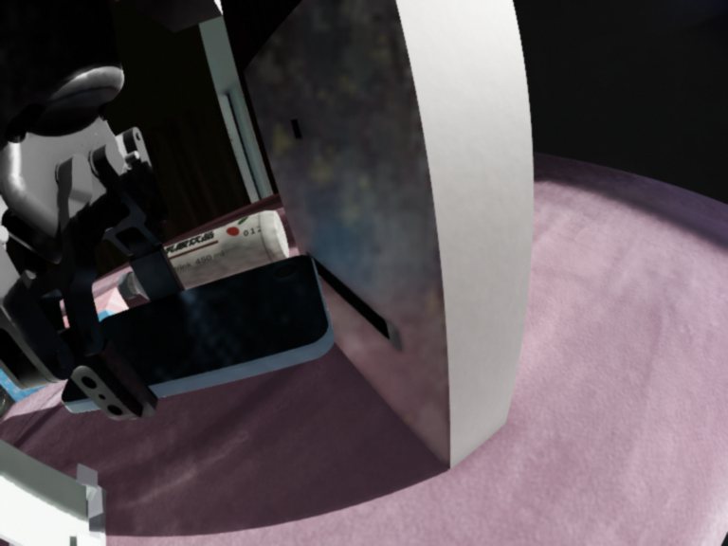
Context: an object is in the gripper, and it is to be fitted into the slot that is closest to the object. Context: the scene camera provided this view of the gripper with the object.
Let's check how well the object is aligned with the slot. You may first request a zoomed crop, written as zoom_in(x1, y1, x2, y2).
zoom_in(70, 140, 470, 540)
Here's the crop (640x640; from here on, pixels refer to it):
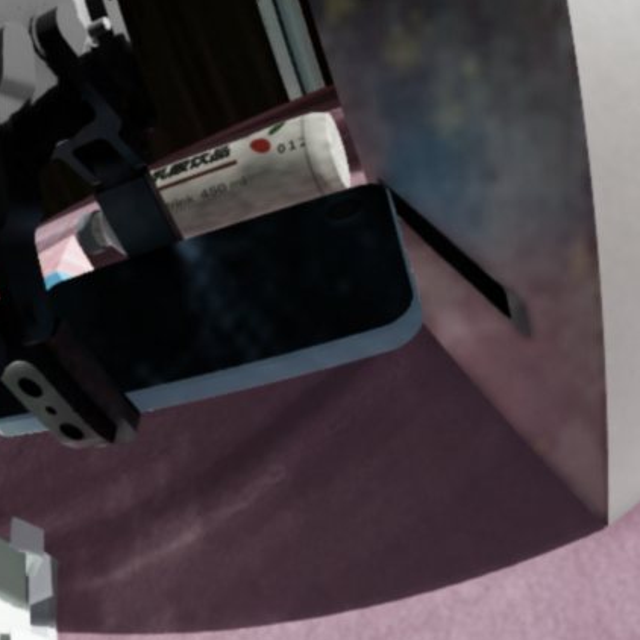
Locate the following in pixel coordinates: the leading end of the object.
[404, 243]
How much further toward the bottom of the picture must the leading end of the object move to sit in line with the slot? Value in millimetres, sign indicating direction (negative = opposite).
+4
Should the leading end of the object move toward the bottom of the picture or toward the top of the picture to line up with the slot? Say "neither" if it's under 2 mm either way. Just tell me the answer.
Down
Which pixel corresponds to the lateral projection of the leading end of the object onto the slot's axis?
[411, 254]
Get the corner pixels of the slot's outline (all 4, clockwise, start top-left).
[384, 184], [504, 288], [512, 321], [392, 210]
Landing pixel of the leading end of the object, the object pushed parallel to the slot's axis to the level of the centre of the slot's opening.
[429, 230]
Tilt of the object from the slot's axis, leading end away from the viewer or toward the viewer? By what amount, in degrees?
Toward, 12.3°
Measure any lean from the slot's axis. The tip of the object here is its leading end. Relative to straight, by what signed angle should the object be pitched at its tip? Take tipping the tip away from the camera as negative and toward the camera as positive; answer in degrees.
-12.3°
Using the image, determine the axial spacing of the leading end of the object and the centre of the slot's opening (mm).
8 mm
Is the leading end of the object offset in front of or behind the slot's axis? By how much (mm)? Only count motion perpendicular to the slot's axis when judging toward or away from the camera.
Behind, 2 mm
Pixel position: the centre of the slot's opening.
[436, 241]
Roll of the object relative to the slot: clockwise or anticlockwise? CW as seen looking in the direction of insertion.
Clockwise
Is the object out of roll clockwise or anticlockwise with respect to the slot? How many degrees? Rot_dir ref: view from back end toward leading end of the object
Clockwise, 3.0°
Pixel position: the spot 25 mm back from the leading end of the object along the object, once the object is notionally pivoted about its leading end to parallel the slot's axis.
[325, 282]
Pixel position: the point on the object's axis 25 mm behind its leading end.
[321, 267]
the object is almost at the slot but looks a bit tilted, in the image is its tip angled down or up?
its tip is angled down.
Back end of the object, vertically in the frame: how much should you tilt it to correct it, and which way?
10.0°, down
